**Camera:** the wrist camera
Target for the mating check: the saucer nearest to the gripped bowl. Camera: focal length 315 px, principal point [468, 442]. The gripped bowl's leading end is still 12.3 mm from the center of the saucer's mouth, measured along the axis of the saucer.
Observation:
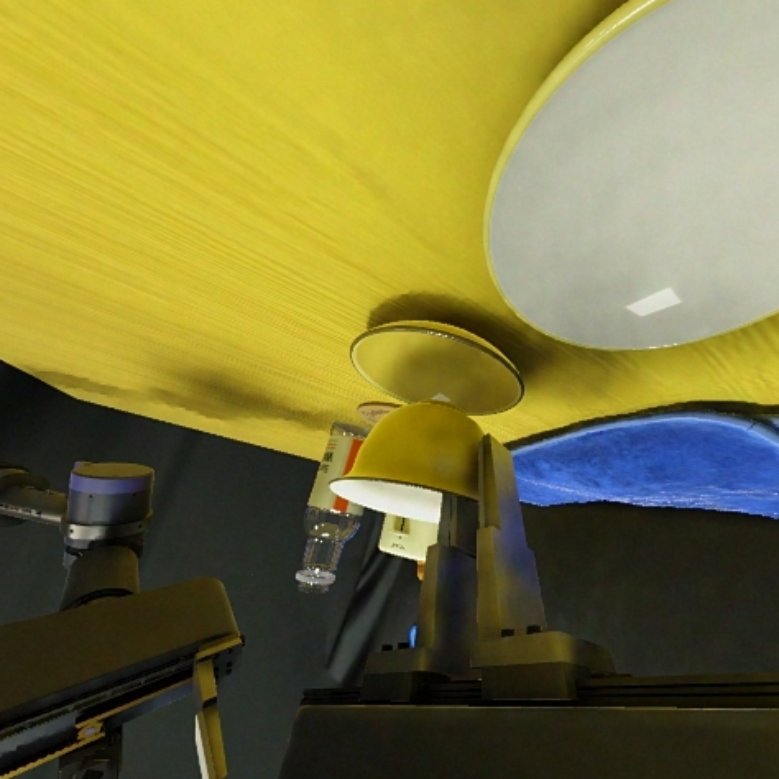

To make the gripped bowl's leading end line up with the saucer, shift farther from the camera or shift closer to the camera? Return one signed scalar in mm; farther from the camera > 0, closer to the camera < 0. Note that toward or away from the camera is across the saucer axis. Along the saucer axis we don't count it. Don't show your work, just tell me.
-14.5
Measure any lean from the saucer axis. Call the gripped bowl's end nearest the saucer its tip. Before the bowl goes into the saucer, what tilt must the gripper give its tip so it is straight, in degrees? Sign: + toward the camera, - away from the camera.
+8°
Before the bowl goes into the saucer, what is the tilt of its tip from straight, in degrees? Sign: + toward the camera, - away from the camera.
-8°
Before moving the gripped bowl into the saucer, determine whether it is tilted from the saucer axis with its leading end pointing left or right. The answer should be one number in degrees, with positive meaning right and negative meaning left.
+1
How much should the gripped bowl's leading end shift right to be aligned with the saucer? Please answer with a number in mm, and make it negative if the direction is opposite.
-5.5
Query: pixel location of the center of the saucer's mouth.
[437, 383]
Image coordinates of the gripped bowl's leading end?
[440, 414]
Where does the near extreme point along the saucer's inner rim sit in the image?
[446, 338]
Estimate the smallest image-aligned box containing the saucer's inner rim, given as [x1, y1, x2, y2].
[353, 332, 519, 415]
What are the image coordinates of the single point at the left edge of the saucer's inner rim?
[355, 362]
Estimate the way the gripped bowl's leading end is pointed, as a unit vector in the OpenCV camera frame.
[0.17, -0.91, 0.39]
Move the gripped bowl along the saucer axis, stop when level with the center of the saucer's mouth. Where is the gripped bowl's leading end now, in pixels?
[444, 395]
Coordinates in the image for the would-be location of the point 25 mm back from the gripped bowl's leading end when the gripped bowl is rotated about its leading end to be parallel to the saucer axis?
[431, 455]
